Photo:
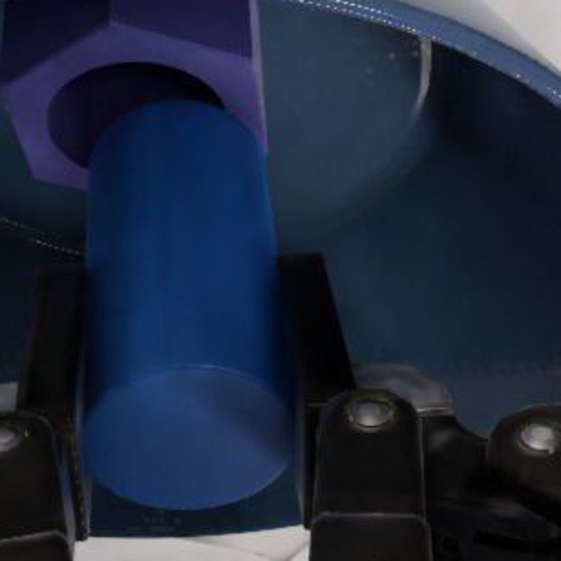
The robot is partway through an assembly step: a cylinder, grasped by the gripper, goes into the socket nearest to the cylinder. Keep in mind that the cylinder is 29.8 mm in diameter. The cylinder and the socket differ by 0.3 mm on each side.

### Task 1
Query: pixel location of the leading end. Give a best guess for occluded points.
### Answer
[176, 170]
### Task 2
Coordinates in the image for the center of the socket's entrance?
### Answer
[137, 124]
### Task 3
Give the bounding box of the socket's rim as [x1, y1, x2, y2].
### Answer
[46, 62, 227, 179]
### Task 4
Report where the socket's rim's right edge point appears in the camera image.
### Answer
[227, 124]
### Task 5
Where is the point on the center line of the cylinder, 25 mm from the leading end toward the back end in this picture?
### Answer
[181, 269]
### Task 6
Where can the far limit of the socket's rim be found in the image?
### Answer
[138, 179]
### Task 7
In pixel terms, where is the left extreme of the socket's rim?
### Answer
[46, 123]
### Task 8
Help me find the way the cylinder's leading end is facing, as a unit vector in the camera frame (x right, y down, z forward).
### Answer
[-0.06, -0.64, 0.77]
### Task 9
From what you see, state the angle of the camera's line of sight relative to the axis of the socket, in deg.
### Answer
49.6°
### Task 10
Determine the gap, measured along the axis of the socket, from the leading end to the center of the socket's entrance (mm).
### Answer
6 mm
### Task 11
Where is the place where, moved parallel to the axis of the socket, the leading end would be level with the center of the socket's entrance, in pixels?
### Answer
[176, 144]
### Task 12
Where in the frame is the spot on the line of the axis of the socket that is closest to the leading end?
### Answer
[137, 150]
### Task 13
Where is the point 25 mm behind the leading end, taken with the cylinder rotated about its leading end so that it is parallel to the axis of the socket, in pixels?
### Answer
[178, 294]
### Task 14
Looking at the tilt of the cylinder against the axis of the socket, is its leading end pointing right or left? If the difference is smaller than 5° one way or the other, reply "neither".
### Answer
neither
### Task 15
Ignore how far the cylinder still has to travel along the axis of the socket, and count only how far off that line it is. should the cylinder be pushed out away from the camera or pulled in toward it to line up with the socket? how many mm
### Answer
pulled in toward the camera, 5 mm
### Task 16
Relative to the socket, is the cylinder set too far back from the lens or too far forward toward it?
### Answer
Too far back from the lens, 5 mm.
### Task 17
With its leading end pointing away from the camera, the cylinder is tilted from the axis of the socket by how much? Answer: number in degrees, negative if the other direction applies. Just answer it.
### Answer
14.0
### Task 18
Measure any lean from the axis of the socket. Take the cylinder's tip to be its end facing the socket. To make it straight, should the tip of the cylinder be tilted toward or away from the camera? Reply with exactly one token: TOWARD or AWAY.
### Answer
TOWARD
